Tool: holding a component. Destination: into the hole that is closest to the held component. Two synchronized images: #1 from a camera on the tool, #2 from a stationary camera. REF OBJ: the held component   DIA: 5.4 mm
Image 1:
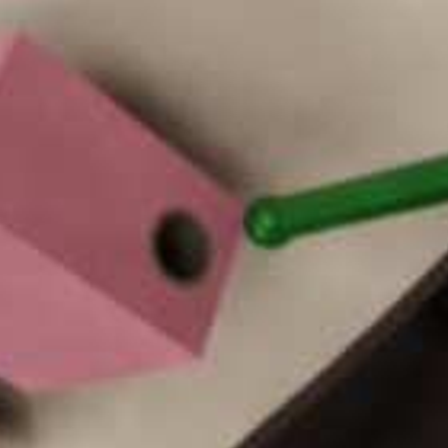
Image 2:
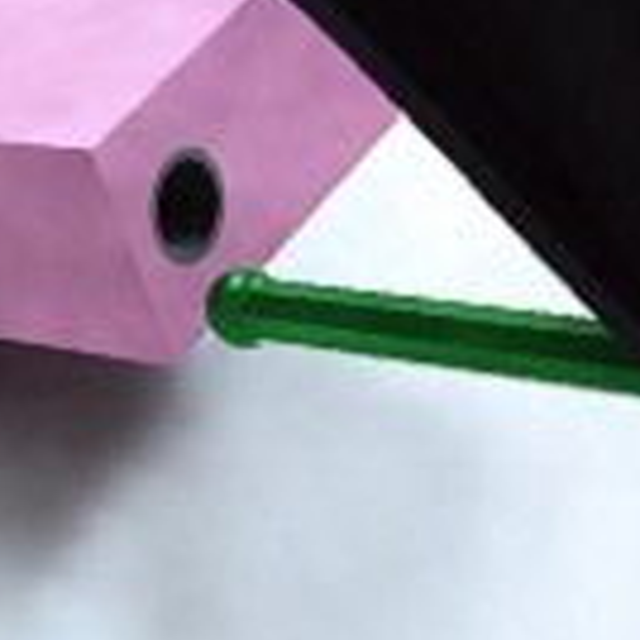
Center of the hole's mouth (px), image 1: (181, 247)
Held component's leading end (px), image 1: (251, 226)
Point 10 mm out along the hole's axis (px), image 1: (255, 227)
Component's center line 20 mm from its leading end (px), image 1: (413, 187)
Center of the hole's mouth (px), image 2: (188, 206)
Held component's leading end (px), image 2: (214, 304)
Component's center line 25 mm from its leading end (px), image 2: (534, 347)
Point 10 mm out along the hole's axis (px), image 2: (306, 218)
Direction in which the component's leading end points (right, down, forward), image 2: [-0.70, 0.03, 0.72]
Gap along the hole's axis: 4 mm
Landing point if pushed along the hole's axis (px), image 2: (172, 298)
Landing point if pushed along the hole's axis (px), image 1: (225, 233)
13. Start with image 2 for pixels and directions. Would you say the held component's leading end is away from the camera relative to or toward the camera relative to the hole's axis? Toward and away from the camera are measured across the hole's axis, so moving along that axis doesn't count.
Toward
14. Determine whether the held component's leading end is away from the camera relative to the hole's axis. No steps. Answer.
No
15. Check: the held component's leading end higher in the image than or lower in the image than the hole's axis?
Lower
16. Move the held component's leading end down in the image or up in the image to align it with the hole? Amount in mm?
Up, 6 mm
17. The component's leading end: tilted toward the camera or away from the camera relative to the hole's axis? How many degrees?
Away, 1°
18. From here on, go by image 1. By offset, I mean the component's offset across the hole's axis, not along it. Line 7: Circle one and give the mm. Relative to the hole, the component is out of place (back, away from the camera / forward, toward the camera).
Back, away from the camera, 6 mm
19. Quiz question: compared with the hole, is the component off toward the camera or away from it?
Away from it
